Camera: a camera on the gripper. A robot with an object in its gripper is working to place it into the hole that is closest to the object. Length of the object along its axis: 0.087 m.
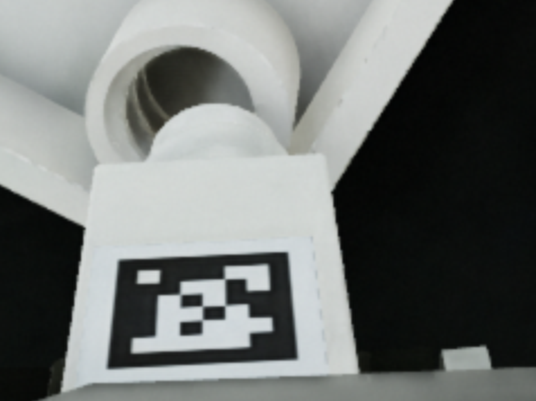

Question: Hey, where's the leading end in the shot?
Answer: (215,158)
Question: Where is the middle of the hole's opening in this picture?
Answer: (182,118)
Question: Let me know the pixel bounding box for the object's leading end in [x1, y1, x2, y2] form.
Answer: [149, 99, 281, 213]
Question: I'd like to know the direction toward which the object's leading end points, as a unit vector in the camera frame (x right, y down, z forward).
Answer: [-0.04, -0.55, 0.83]
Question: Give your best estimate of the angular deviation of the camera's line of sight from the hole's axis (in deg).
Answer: 24°
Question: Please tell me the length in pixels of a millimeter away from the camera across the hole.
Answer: 5.9
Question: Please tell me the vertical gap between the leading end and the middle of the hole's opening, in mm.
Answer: 4.4 mm
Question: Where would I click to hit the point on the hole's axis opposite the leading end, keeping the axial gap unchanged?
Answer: (178,129)
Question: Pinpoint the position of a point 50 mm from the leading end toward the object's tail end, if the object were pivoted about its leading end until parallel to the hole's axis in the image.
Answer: (169,332)
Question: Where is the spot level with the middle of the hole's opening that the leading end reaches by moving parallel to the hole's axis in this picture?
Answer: (218,146)
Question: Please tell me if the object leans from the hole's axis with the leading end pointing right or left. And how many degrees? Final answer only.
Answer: left, 8°
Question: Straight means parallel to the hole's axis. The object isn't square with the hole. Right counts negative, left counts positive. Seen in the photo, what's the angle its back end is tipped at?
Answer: -8°
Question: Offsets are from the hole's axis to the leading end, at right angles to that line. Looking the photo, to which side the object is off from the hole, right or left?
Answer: Right
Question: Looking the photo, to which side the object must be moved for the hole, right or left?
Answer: Left
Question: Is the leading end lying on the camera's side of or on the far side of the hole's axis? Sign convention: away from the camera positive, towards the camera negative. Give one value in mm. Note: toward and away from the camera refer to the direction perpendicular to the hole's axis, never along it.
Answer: +2.8
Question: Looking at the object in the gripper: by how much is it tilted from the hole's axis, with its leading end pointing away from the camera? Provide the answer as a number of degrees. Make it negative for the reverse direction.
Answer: -4
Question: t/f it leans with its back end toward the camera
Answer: false
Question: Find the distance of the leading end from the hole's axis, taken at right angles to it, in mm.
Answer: 7.3 mm
